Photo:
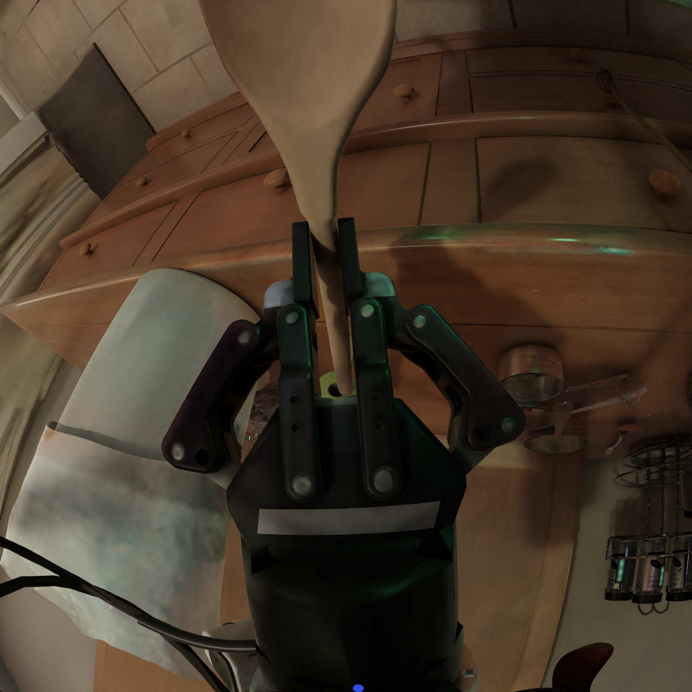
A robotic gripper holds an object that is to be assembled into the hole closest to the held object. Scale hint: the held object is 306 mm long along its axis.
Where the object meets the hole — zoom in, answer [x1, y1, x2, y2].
[280, 340, 380, 440]
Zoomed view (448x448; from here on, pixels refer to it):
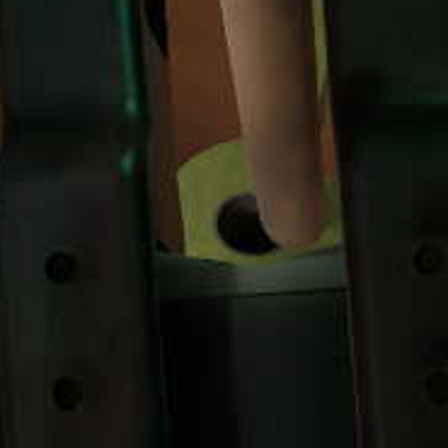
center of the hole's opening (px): [251, 224]
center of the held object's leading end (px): [295, 225]
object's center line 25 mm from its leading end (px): [286, 174]
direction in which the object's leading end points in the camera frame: [0.06, 0.46, 0.88]
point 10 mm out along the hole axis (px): [251, 205]
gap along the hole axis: 10.4 mm
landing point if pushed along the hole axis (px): [294, 244]
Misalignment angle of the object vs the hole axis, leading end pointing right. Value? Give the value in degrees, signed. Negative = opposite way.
+4
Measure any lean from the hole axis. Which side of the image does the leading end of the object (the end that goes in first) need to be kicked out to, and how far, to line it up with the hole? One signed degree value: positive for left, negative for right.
4°
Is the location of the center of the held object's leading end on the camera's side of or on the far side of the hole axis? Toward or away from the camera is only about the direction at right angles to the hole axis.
camera's side
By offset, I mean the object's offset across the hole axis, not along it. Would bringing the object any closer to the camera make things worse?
Yes
